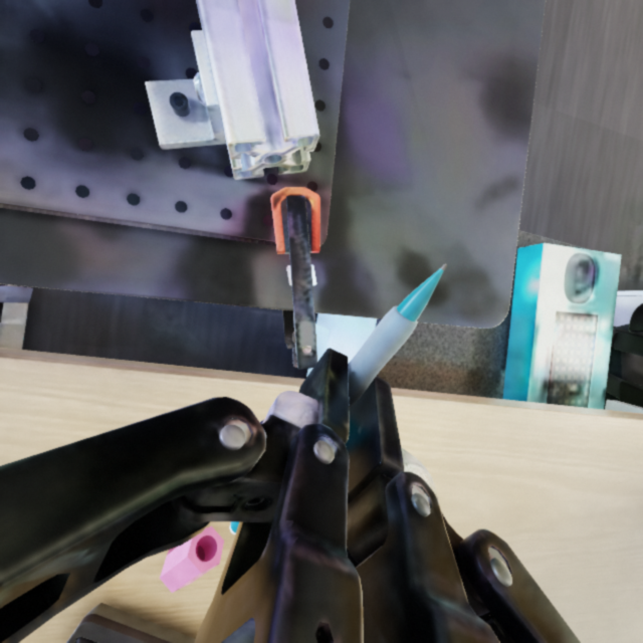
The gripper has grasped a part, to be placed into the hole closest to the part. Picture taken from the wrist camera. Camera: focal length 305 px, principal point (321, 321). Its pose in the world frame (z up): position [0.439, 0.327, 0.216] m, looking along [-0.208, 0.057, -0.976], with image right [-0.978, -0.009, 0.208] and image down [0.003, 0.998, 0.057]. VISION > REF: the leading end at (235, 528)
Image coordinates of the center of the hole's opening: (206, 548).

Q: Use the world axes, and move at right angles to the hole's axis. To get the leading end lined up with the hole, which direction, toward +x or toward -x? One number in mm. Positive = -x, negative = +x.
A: 0.7

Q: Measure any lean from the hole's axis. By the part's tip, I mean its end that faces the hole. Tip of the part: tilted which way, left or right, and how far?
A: 7° to the right

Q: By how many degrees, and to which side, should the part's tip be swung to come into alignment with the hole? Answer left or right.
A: 7 degrees, left

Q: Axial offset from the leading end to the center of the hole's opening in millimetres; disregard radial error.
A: 34.1 mm

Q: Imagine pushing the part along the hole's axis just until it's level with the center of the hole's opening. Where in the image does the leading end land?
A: (204, 551)

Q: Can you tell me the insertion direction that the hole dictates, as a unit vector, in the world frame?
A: [0.50, 0.69, -0.52]

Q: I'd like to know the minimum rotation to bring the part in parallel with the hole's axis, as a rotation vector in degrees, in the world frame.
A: [-5, -1, -7]

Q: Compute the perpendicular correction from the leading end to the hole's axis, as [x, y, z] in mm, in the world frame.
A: [-0.7, -0.5, -1.3]

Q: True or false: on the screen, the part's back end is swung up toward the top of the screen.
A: True

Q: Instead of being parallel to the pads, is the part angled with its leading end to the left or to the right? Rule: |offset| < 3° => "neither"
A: neither

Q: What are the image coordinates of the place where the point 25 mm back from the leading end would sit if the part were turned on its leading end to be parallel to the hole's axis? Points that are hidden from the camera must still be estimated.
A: (262, 507)

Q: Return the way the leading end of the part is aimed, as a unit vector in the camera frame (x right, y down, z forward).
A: [-0.50, 0.76, 0.42]

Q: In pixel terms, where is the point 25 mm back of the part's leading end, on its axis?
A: (256, 501)

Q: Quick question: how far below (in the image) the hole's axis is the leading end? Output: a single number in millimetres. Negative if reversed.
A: 1.5

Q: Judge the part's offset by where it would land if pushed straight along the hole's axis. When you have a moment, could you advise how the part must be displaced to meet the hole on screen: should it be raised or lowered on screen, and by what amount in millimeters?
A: Raised, 1.5 mm
